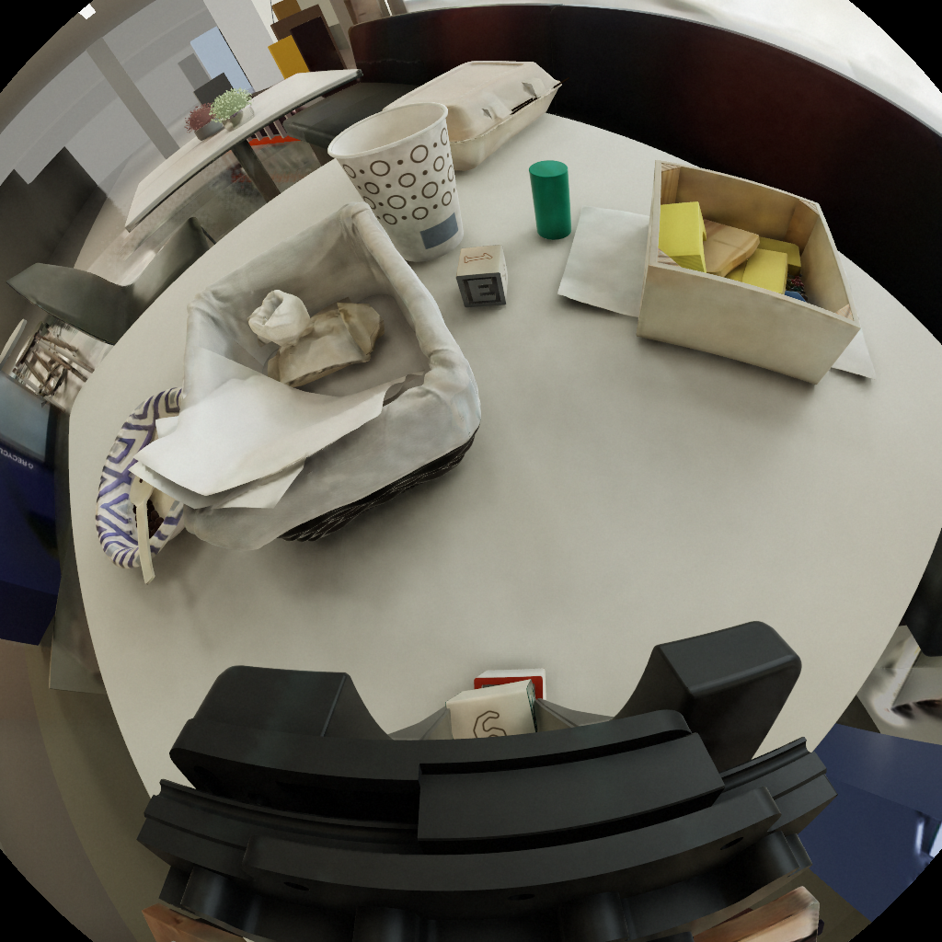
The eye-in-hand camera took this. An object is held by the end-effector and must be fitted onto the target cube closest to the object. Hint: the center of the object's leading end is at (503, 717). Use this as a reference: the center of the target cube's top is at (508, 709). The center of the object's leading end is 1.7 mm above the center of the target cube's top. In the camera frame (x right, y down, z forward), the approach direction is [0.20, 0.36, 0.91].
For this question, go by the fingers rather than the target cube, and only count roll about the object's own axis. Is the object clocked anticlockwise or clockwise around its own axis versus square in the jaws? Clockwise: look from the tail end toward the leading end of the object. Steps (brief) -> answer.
Across its leading end, its midline runs from (469, 722) to (538, 710)
Square in the fingers, that would run from (468, 718) to (539, 714)
So it's rolled about 7° anticlockwise
=> anticlockwise
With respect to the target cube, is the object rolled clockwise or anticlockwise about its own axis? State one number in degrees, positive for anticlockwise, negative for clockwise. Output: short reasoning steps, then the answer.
Across its leading end, its midline runs from (469, 722) to (538, 710)
Matched to the target cube, that would run from (468, 717) to (539, 716)
So it's rolled about 10° anticlockwise
=> 10
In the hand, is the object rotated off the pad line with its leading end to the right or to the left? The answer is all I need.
right
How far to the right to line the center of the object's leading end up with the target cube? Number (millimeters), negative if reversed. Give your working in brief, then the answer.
Leading end at (503, 717), target cube at (508, 709)
Gap along the axis ≈ 1.7 mm
Pushed straight on, it lands at (504, 716)
Its miss has a component of 4.6 px to the left
Scale that way ≈ 2.33 px/mm
Offset = 4.6 / 2.33 = 2.0 mm
=> 2.0
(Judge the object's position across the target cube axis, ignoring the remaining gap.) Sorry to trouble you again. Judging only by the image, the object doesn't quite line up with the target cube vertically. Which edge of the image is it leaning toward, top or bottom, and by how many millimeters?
Bottom, 3.2 mm
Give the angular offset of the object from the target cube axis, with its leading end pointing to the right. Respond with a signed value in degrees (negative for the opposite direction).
-1
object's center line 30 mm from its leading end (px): (493, 734)
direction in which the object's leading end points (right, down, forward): [0.19, 0.36, 0.91]
